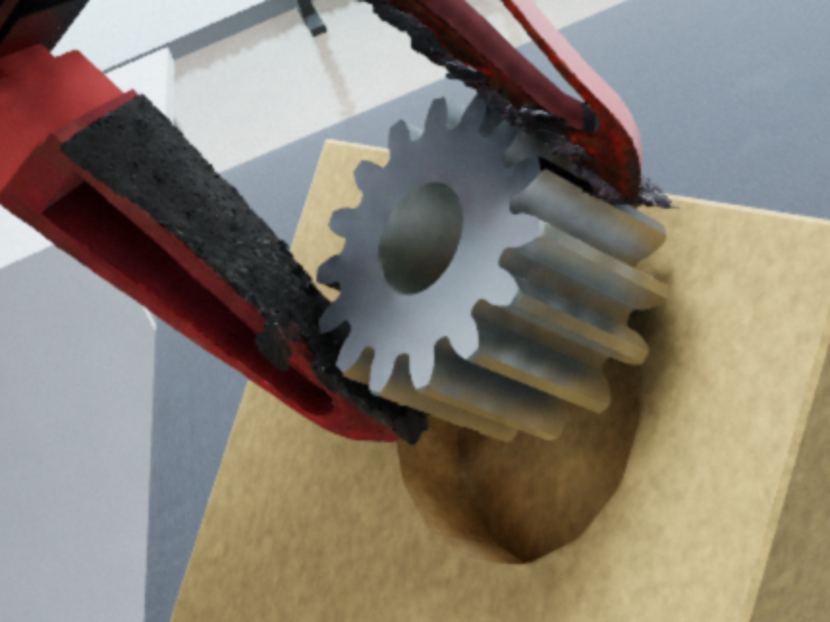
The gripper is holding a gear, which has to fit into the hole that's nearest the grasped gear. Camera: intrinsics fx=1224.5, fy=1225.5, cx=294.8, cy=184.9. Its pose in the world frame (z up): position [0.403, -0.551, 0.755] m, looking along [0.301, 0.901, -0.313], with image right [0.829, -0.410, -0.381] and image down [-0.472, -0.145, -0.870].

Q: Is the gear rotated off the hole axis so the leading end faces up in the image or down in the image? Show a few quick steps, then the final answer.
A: Leading end at (544, 296)
20 mm back along its center line: (446, 251)
If it were straight, that would be at (452, 261)
The difference has a component of 8.3 px up in the image
At about 7.47 px/mm, that's 8.3 / 7.47 = 1.1 mm
Its tail end leans asin(1.1 / 20) = 3° that way, so its leading end points down in the image
Final answer: down

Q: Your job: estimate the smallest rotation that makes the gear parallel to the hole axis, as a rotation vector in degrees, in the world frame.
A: [4, -3, 3]

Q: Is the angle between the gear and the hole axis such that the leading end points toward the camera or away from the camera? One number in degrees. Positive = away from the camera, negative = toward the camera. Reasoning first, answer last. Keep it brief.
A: If it were straight, the gear would be seen about 40° from end-on
It's seen about 45° from end-on
Its tail end leans 45 - 40 = 5° away from the camera, so its leading end points toward the camera
Final answer: -5

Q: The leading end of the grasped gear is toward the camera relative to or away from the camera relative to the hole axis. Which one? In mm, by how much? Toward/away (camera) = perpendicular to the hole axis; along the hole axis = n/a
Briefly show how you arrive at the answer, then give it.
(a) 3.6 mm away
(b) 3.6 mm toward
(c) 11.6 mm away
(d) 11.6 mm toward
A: Leading end at (544, 296), hole at (507, 405)
Gap along the axis ≈ 3.7 mm
Pushed straight in, it lands at (560, 302)
Its miss has a component of 19.6 px toward the camera
Scale that way ≈ 5.43 px/mm
Offset = 19.6 / 5.43 = 3.6 mm
Final answer: b

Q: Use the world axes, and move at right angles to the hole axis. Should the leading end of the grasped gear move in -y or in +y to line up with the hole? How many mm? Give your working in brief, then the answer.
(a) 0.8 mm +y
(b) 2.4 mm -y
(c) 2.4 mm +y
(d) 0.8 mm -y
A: Move down in the image ≈ 16.6 mm, along [-0.73, -0.07, -0.68]
Move away from the camera ≈ 3.6 mm, along [-0.19, 0.98, 0.10]
y: 16.6 × -0.07 + 3.6 × 0.98 = 2.4 mm
Final answer: c

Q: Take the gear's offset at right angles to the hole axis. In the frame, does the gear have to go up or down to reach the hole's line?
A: It has to go down in the frame.
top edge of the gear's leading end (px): (594, 158)
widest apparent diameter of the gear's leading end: 297 px
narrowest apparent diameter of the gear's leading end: 216 px
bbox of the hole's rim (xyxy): [394, 257, 639, 564]
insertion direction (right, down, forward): [0.74, 0.29, 0.61]
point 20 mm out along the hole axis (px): (414, 378)
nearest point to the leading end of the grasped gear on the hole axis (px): (490, 400)
